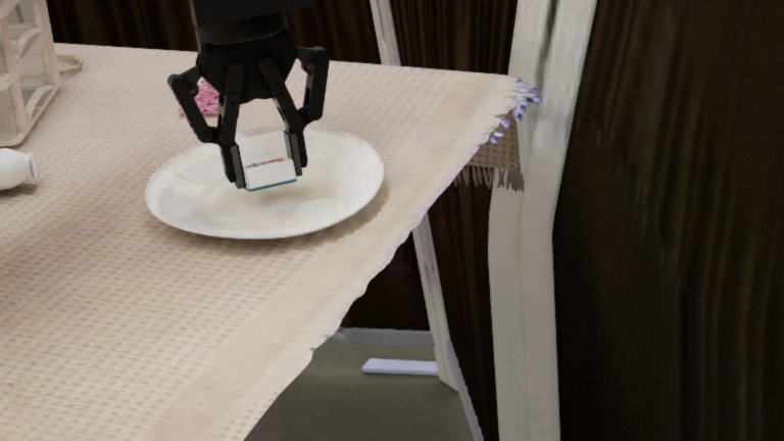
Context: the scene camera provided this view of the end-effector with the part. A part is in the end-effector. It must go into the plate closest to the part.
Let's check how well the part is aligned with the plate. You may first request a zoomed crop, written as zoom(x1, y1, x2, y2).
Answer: zoom(150, 0, 500, 350)
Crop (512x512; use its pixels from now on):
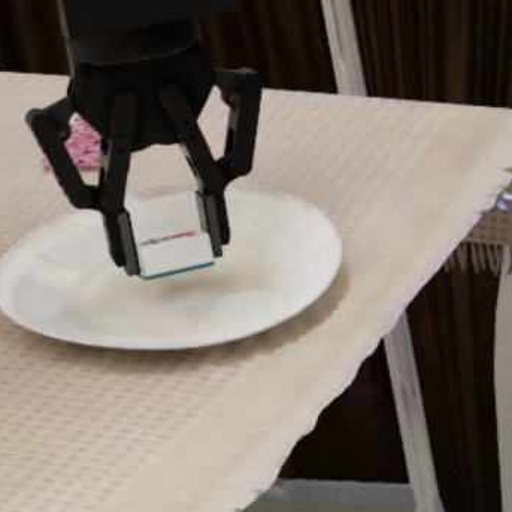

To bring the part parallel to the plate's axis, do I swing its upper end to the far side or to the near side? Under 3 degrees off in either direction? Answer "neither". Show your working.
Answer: If it were straight, the part would be seen about 66° from end-on
It's seen about 82° from end-on
Its upper end leans 82 - 66 = 16° to the far side, so its lower end points to the near side
Answer: near side

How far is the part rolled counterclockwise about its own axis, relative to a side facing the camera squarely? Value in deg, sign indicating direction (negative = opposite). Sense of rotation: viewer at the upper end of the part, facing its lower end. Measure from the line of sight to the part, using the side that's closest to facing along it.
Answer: 9

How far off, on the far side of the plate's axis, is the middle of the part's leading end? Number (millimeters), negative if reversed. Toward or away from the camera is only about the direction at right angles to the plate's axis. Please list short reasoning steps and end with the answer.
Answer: Lower end at (175, 270), plate at (172, 278)
Gap along the axis ≈ 5.3 mm
Pushed straight in, it lands at (176, 278)
Its miss has a component of 0.3 px to the near side
Scale that way ≈ 0.72 px/mm
Offset = 0.3 / 0.72 = 0.4 mm
Answer: -0.4

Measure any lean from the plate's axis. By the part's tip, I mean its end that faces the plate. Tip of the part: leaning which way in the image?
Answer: Right

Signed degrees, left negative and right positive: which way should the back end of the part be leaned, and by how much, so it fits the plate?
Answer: +4°
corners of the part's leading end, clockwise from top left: (134, 275), (205, 259), (216, 264), (144, 281)
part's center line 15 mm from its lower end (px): (169, 244)
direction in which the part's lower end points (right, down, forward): [0.19, 0.97, 0.17]
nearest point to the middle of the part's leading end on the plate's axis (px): (171, 270)
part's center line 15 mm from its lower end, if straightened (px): (172, 246)
